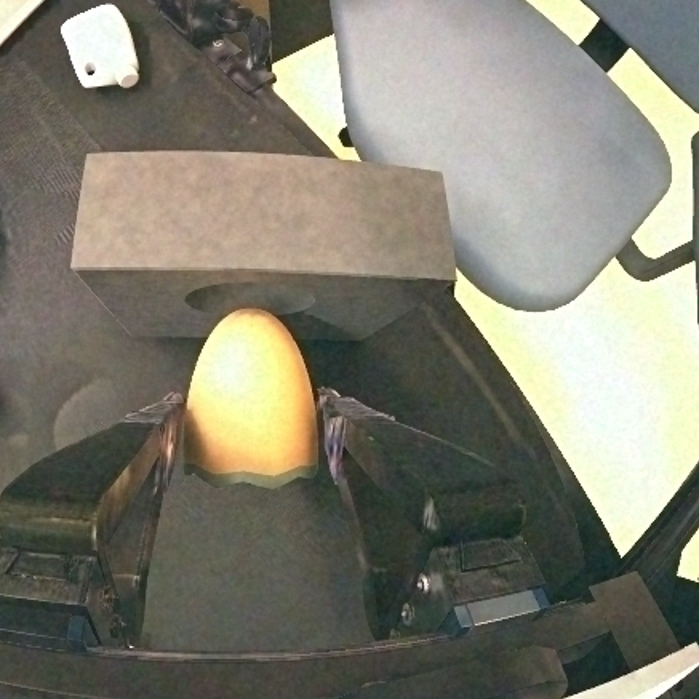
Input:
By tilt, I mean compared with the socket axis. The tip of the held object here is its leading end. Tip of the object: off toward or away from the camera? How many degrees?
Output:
Toward, 10°
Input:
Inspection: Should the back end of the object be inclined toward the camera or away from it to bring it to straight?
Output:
The back end should be inclined 10° toward the camera.
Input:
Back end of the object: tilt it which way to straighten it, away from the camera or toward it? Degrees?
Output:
Toward the camera, 10°
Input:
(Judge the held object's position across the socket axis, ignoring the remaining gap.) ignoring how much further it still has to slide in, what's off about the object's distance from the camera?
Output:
it's too close
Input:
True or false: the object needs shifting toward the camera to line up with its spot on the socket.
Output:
False
